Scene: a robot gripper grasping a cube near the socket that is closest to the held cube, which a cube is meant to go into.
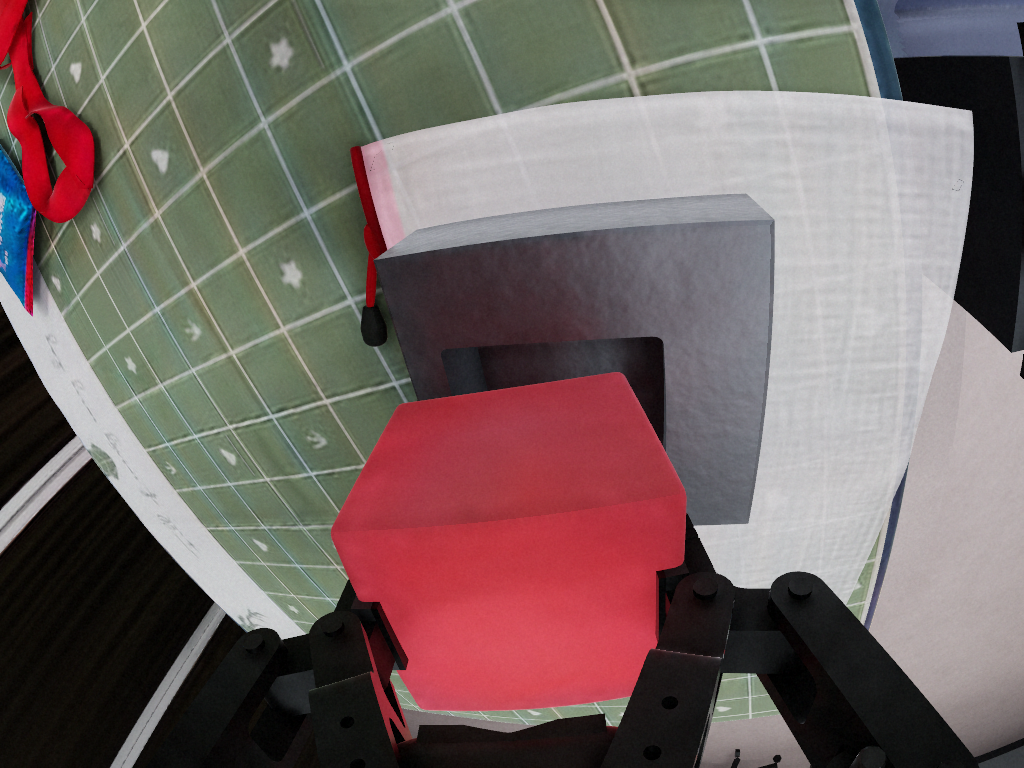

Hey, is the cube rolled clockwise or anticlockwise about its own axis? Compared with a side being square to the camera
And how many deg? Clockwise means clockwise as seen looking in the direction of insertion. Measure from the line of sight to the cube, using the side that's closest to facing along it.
8° anticlockwise
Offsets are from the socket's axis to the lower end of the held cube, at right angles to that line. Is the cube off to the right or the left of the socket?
It's off to the left.
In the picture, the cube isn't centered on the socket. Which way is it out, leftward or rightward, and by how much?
Leftward, 8.0 mm
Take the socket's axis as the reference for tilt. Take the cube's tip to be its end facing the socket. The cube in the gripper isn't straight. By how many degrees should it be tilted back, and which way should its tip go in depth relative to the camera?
13°, tip toward the camera
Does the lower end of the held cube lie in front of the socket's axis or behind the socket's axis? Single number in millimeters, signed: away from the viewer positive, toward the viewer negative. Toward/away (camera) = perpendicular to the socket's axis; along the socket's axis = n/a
3.1
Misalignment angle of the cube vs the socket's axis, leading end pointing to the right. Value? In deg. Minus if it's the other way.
-10
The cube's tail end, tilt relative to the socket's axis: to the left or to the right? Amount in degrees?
10° right
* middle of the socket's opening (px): [560, 433]
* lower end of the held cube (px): [524, 480]
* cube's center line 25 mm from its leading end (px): [524, 526]
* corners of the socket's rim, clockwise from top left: [438, 349], [663, 335], [666, 504], [484, 502]
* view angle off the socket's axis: 39°
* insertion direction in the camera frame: [0.22, -0.53, 0.82]
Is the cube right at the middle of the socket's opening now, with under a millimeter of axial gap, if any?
no
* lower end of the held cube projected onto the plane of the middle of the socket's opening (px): [538, 433]
